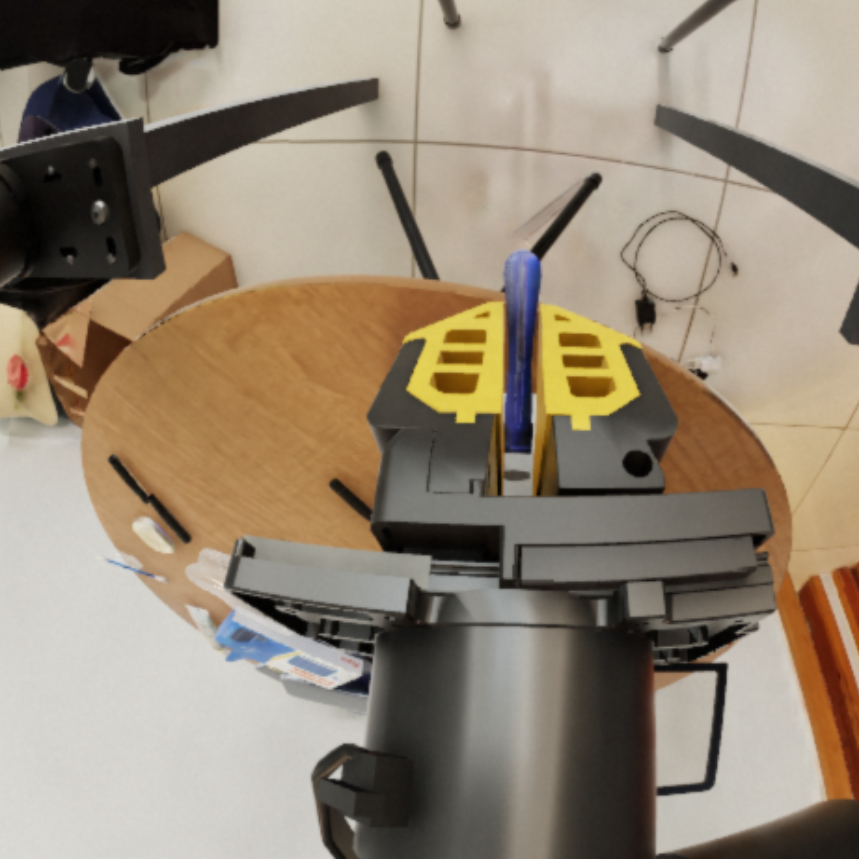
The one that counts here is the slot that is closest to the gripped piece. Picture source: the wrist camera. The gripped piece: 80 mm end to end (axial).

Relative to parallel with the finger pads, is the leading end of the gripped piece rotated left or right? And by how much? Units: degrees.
0°
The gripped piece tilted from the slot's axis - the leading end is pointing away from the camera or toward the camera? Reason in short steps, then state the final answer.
Leading end at [516, 451]
50 mm back along its center line: [520, 340]
If it were straight, that would be at [522, 336]
The difference has a component of 3.2 px toward the camera
At about 1.61 px/mm, that's 3.2 / 1.61 = 2.0 mm
Its rear end leans asin(2.0 / 50) = 2° that way, so its leading end points away from the camera
=> Away
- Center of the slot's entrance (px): [514, 475]
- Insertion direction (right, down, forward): [0.00, 0.83, 0.55]
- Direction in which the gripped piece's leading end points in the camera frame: [0.01, 0.81, 0.58]
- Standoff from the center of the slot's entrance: 13.5 mm
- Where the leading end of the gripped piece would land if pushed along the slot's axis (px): [515, 475]
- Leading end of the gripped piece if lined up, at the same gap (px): [515, 451]
